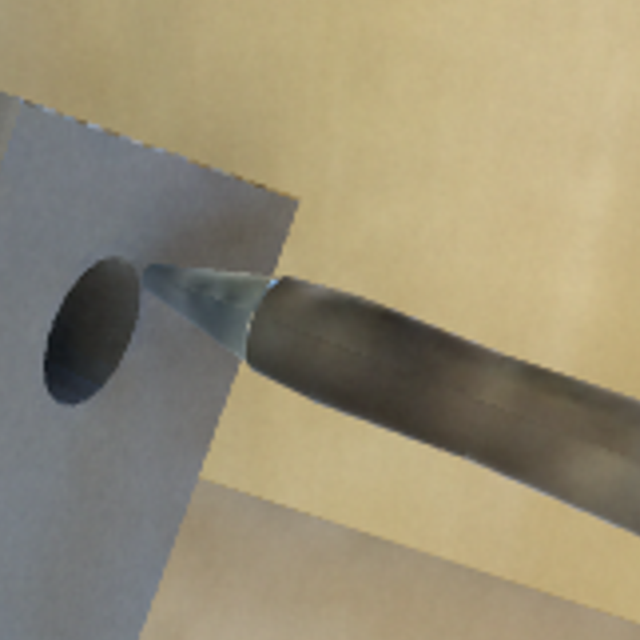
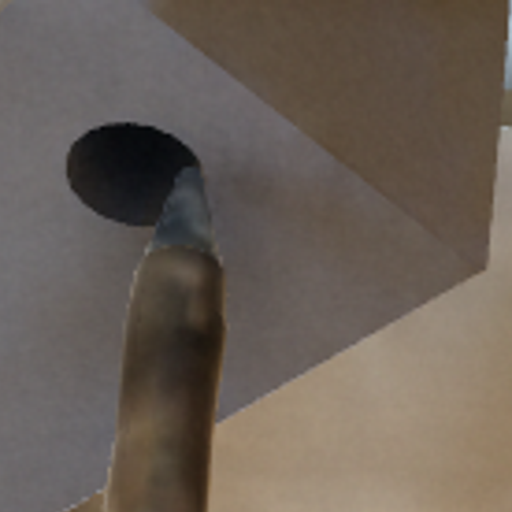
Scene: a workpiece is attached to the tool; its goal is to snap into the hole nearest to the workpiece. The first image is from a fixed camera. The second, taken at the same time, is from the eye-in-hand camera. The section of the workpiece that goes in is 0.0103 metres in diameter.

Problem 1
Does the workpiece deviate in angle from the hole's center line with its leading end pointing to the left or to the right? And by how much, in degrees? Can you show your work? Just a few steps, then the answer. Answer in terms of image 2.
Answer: Leading end at [190, 173]
30 mm back along its center line: [168, 414]
If it were straight, that would be at [147, 403]
The difference has a component of 23.0 px to the right
At about 10.25 px/mm, that's 23.0 / 10.25 = 2.2 mm
Its rear end leans asin(2.2 / 30) = 4° that way, so its leading end points to the left
Final answer: left, 4°
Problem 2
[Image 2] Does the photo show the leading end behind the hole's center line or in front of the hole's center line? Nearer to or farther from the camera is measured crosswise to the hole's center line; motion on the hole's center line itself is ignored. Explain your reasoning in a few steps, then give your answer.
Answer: Image 2: leading end at [190, 173], hole at [135, 176]
Image 1: leading end at [146, 275], hole at [93, 331]
Let g be the gap along the axis, d the offset away from image 2's camera, and s the offset to the right in image 2
s ≈ 5.7 mm
In image 2 it looks -1.5 mm out along the axis: 0.73 g + 0.68 d - 0.01 s = -1.5
In image 1 it looks -6.9 mm across the axis (down is positive): 0.75 d - 0.66 s = -6.9
Solving: g = 1.9 mm, d = -4.2 mm
Final answer: in front
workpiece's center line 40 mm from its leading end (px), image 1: [557, 433]
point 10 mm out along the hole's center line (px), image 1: [180, 370]
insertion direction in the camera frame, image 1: [-0.79, -0.36, 0.50]
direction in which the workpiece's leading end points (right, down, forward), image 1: [-0.83, -0.35, 0.43]
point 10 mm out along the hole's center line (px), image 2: [120, 248]
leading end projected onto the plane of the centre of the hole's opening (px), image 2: [193, 159]
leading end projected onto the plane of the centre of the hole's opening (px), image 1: [129, 268]
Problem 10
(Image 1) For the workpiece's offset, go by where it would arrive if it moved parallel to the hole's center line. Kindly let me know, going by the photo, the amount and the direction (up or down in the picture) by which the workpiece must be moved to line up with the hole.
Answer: Down, 6.9 mm
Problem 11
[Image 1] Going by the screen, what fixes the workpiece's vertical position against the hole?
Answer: Bring it lower
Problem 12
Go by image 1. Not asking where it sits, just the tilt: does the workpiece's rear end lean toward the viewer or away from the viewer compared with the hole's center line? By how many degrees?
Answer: away, 5°
